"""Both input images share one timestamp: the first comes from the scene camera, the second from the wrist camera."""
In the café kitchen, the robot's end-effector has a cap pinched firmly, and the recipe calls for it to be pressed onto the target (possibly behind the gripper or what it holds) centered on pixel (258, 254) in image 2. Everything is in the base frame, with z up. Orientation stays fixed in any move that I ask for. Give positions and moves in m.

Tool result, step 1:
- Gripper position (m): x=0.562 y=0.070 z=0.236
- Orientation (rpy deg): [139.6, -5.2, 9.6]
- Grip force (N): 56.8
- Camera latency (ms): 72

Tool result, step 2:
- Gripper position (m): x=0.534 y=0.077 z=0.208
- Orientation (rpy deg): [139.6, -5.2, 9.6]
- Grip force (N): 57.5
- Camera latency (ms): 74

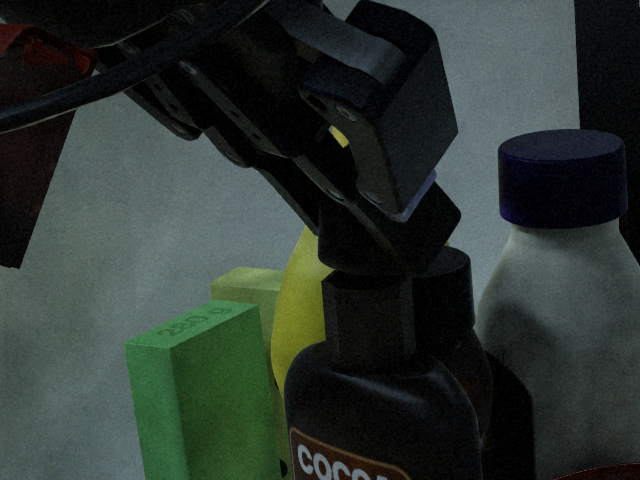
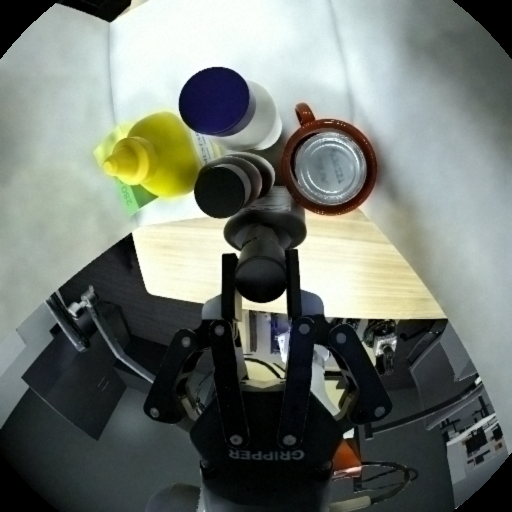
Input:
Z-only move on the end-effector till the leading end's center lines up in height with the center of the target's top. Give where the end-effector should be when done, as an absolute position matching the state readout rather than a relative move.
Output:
x=0.534 y=0.077 z=0.201
